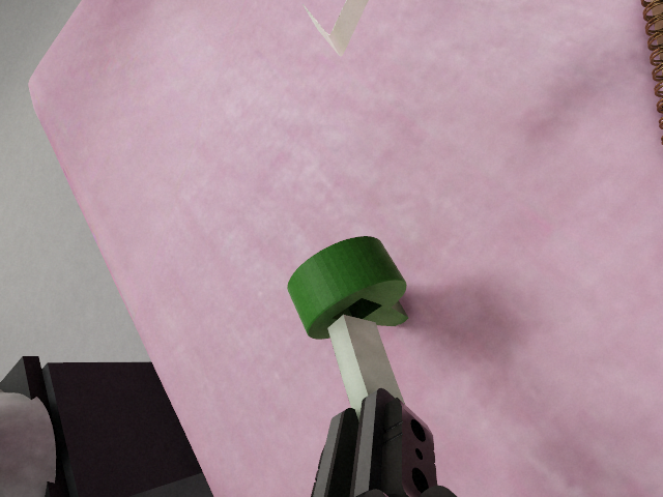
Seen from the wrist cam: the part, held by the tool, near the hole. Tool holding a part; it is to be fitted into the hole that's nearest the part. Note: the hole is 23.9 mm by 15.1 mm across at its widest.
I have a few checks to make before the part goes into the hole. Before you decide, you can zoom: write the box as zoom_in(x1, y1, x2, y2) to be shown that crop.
zoom_in(280, 280, 410, 410)
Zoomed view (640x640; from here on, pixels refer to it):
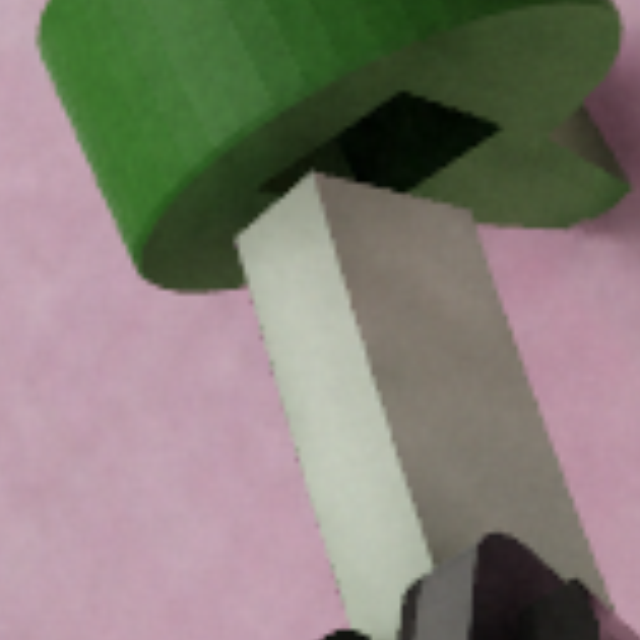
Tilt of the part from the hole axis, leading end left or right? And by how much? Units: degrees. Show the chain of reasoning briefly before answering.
Leading end at [355, 224]
20 mm back along its center line: [435, 444]
If it were straight, that would be at [468, 446]
The difference has a component of 27.5 px left
At about 12.91 px/mm, that's 27.5 / 12.91 = 2.1 mm
Its back end leans asin(2.1 / 20) = 6° that way, so its leading end points right
Answer: right, 6°
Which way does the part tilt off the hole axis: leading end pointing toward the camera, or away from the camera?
away
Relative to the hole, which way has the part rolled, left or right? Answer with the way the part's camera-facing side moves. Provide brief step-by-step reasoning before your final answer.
Across its leading end, its midline runs from [317, 255] to [394, 191]
Matched to the hole, that would run from [308, 252] to [402, 194]
So it's rolled about 14° left
Answer: left
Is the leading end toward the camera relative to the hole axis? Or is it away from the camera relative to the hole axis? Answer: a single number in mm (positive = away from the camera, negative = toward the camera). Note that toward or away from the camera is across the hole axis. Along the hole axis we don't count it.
-4.2
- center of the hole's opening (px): [386, 156]
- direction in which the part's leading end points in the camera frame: [-0.28, -0.72, 0.63]
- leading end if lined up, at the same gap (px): [414, 208]
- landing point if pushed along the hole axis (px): [327, 170]
